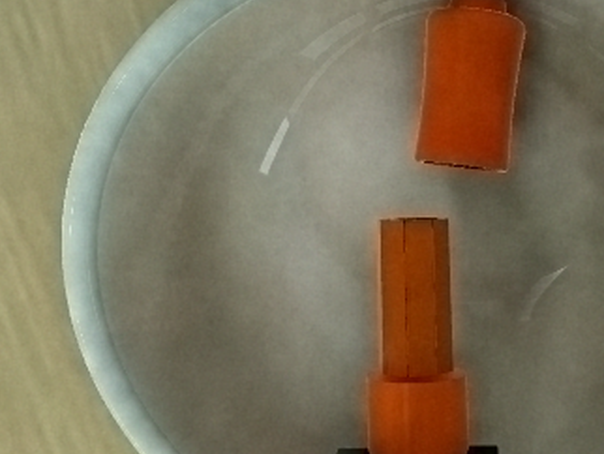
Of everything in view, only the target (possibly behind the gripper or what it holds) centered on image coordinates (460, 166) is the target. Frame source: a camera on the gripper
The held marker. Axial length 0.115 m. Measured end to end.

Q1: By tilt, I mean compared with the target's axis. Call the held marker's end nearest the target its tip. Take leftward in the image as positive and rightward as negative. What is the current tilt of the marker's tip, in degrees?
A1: 8°
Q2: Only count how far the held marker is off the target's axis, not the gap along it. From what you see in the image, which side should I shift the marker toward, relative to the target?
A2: The right
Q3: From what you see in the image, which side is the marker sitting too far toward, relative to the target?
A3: The left
